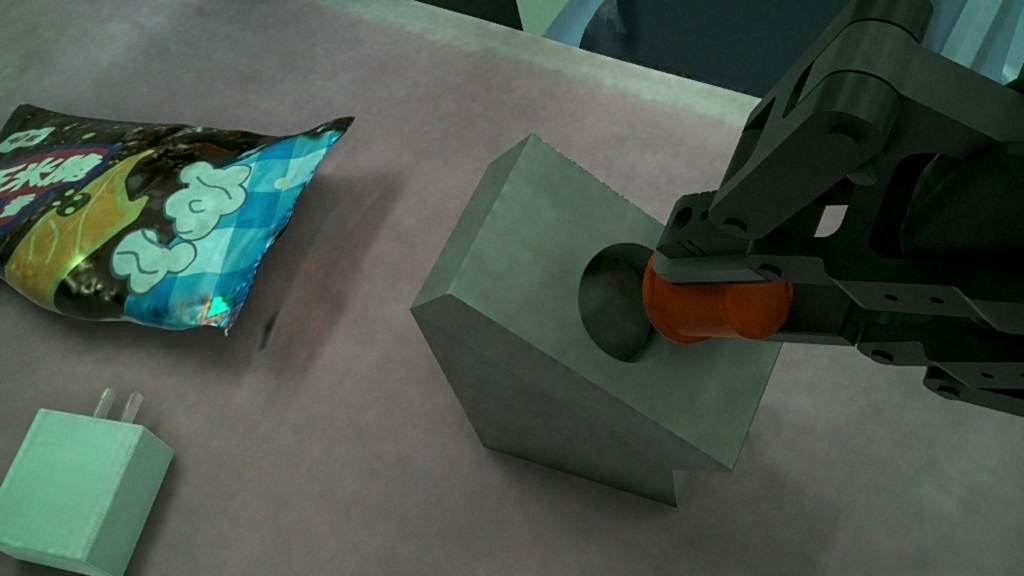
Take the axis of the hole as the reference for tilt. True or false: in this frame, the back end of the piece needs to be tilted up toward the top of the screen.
True
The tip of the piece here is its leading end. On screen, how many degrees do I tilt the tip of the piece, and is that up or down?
14°, down
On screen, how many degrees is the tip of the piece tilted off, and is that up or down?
14°, up
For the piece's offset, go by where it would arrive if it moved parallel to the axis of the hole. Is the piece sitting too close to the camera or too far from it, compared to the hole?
Too far
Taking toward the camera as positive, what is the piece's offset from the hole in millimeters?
-15.3 mm
